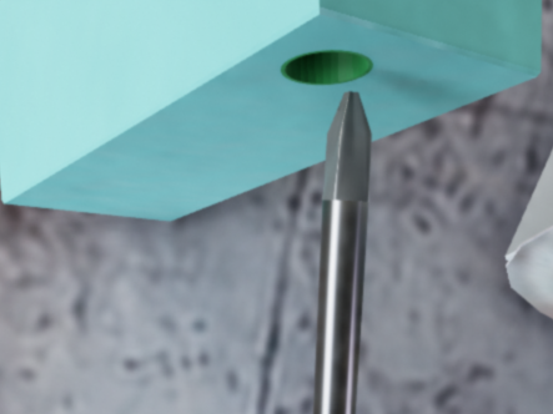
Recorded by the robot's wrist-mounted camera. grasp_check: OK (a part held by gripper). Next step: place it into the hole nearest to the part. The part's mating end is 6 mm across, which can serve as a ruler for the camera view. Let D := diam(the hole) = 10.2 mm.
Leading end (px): (351, 92)
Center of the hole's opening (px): (326, 68)
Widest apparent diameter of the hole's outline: 84 px
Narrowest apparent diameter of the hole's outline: 31 px
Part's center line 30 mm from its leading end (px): (337, 349)
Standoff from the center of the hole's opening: 3 mm
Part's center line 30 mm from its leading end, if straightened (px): (358, 350)
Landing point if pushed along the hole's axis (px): (350, 62)
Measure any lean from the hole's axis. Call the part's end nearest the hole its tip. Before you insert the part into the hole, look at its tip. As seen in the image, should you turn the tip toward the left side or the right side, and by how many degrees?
The left side, 5 degrees
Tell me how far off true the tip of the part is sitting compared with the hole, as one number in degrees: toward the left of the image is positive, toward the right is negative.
-5°
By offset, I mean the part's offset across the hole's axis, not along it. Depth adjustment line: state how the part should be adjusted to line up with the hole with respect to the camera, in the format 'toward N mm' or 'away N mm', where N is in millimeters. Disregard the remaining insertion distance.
away 1 mm
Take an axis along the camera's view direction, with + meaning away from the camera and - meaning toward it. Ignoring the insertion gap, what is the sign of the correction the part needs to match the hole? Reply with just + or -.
+
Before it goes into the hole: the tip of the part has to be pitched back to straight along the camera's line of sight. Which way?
Away from the lens
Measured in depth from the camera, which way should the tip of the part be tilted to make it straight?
Away from the camera
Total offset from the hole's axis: 3 mm
